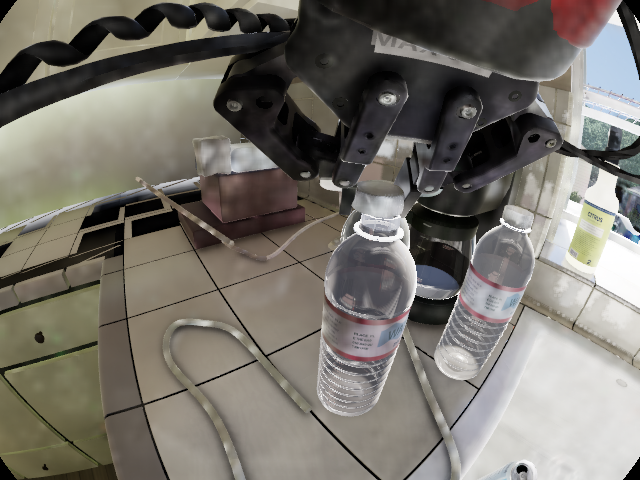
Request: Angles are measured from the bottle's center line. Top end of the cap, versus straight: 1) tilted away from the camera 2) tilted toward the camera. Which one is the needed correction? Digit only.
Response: 1
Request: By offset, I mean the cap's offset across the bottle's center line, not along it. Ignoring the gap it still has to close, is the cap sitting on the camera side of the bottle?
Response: Yes
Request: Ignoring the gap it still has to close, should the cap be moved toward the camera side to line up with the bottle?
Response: No
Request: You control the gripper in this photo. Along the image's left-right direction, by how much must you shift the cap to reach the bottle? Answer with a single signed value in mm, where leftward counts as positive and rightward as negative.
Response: -3 mm
